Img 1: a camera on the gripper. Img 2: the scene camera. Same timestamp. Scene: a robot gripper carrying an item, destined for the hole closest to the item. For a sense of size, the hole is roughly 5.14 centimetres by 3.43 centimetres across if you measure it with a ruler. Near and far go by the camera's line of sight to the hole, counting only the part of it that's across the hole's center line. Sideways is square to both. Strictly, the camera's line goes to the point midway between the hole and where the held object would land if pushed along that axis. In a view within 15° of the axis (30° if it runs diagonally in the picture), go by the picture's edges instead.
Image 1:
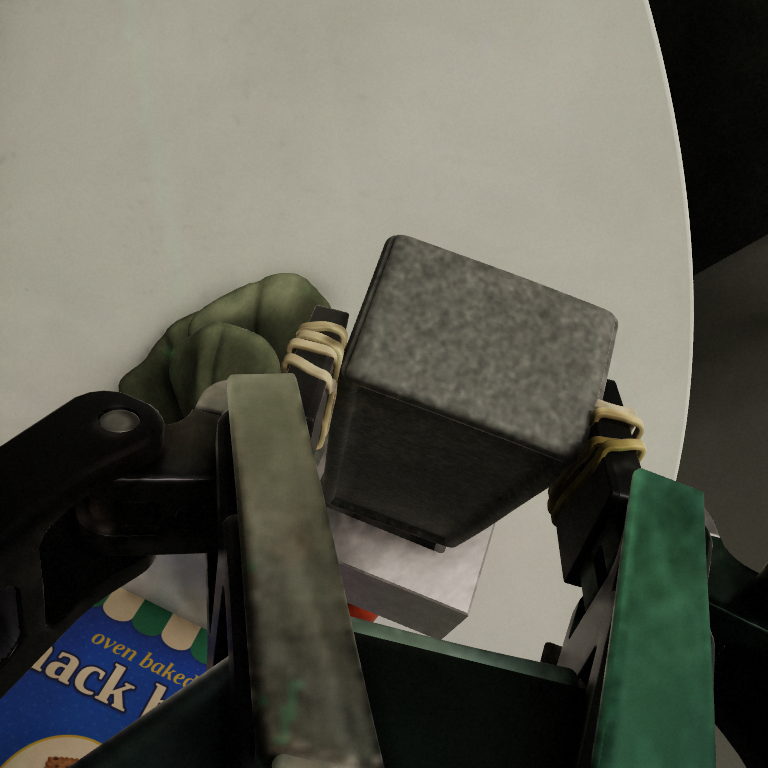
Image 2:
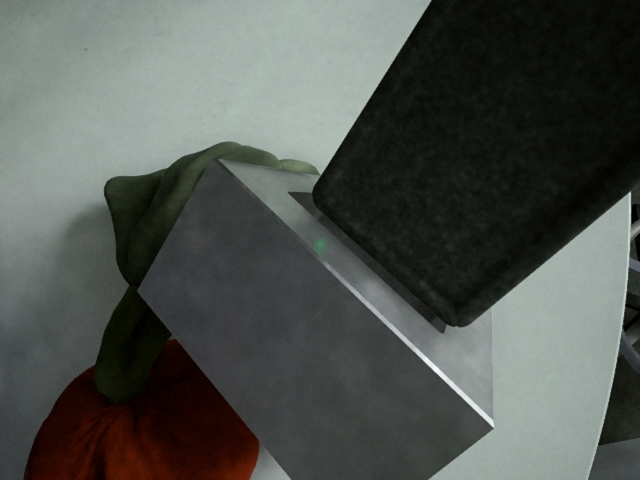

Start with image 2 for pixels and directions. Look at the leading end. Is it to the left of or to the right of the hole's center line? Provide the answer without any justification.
right
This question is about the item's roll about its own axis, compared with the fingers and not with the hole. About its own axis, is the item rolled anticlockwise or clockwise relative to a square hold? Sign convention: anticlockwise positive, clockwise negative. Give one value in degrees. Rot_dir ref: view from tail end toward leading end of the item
-7
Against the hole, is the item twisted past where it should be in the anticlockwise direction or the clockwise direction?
anticlockwise
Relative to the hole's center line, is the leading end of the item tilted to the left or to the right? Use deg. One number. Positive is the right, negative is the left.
0
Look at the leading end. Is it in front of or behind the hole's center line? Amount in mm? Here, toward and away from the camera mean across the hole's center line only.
0.7 mm in front
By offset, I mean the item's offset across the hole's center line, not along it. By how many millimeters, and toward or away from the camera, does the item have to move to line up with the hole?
0.7 mm away from the camera.
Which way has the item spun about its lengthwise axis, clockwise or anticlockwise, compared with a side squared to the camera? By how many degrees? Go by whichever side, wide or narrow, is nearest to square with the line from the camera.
4° clockwise
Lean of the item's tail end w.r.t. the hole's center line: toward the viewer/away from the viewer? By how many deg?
10° toward
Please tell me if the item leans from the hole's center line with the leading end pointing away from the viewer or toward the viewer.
away
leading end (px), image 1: (400, 482)
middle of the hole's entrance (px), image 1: (389, 482)
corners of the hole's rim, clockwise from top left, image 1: (340, 416), (471, 468), (443, 554), (303, 497)
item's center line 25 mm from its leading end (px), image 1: (410, 465)
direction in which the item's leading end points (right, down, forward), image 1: [-0.10, 0.34, 0.94]
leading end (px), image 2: (395, 246)
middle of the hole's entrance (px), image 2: (377, 249)
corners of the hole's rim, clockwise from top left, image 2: (284, 190), (335, 193), (456, 298), (442, 335)
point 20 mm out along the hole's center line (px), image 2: (425, 192)
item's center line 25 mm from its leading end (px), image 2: (458, 173)
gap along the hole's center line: 3.9 mm
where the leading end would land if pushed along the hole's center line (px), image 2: (386, 257)
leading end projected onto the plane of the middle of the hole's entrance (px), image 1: (398, 486)
